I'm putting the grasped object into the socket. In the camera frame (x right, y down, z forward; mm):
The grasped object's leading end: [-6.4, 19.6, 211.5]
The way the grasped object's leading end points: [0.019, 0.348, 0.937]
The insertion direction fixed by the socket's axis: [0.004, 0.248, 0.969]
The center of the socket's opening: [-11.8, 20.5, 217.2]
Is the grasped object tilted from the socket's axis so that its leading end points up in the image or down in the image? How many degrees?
6 degrees down
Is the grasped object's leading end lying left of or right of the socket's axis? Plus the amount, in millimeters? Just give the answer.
5.5 mm right
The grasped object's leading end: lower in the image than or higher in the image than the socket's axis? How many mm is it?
0.5 mm lower
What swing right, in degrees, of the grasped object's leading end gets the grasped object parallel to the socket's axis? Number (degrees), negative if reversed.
-1
